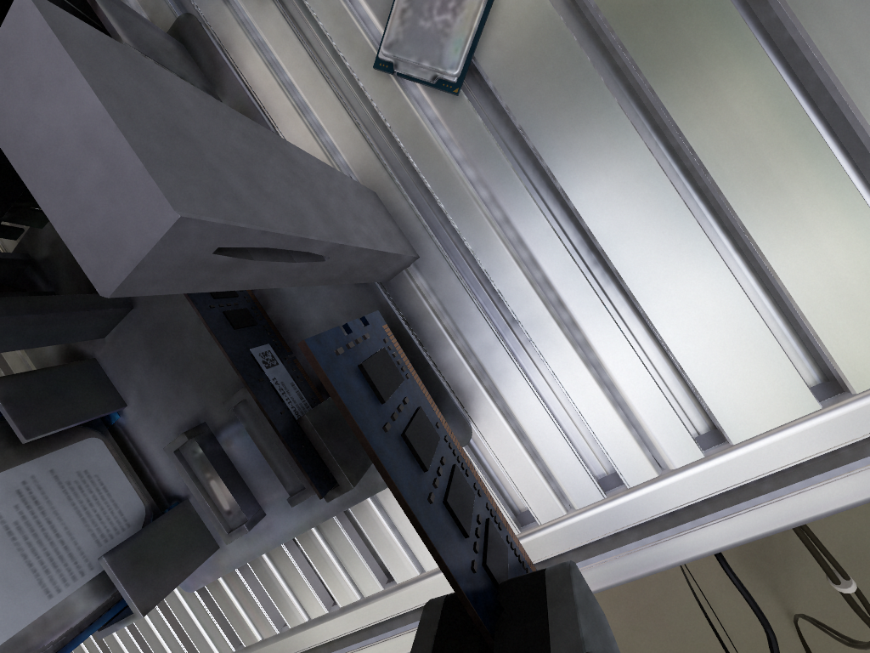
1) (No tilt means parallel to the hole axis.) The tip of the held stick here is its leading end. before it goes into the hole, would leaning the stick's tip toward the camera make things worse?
yes
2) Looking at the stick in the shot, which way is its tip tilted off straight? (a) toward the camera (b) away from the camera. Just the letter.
a
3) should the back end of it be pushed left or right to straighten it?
right
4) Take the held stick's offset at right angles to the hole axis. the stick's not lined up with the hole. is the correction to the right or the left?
to the left
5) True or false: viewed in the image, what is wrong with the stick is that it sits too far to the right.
True
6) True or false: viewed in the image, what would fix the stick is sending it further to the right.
False
